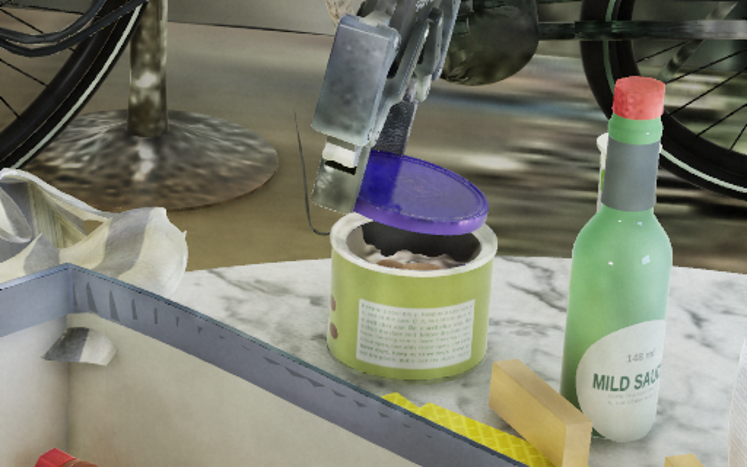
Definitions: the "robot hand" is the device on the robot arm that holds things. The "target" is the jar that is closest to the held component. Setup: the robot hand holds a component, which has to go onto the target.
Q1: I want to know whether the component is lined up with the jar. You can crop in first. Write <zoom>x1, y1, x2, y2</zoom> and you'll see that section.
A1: <zoom>170, 50, 520, 400</zoom>
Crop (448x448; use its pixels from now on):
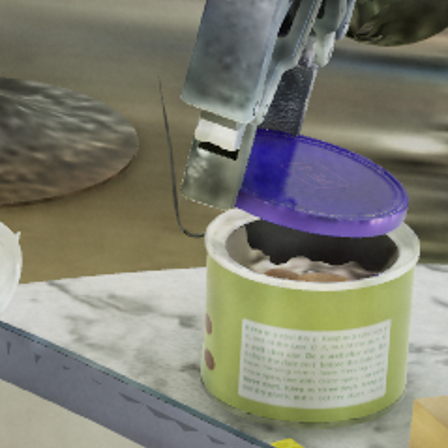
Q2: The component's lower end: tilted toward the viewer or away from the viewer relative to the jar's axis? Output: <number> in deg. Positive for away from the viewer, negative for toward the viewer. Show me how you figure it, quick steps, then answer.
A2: If it were straight, the component would be seen about 67° from end-on
It's seen about 70° from end-on
Its top leans 70 - 67 = 3° away from the viewer, so its lower end points toward the viewer
Final answer: -3
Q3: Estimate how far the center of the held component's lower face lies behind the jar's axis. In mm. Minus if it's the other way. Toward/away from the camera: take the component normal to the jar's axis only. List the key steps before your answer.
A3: Lower end at (298, 189), jar at (312, 238)
Gap along the axis ≈ 22.9 mm
Pushed straight on, it lands at (295, 242)
Its miss has a component of 4.8 px toward the viewer
Scale that way ≈ 1.02 px/mm
Offset = 4.8 / 1.02 = 4.7 mm
Final answer: -4.7
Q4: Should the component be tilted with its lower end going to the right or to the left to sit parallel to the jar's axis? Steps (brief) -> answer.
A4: Lower end at (298, 189)
10 mm back along its center line: (304, 166)
If it were straight, that would be at (299, 166)
The difference has a component of 5.1 px to the right
At about 2.56 px/mm, that's 5.1 / 2.56 = 2.0 mm
Its top leans asin(2.0 / 10) = 12° that way, so its lower end points to the left
Final answer: Right
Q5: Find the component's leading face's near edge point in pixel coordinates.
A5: (296, 229)
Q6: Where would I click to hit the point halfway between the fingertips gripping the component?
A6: (231, 194)
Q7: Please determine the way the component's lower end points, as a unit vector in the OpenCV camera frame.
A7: [-0.25, 0.90, 0.36]
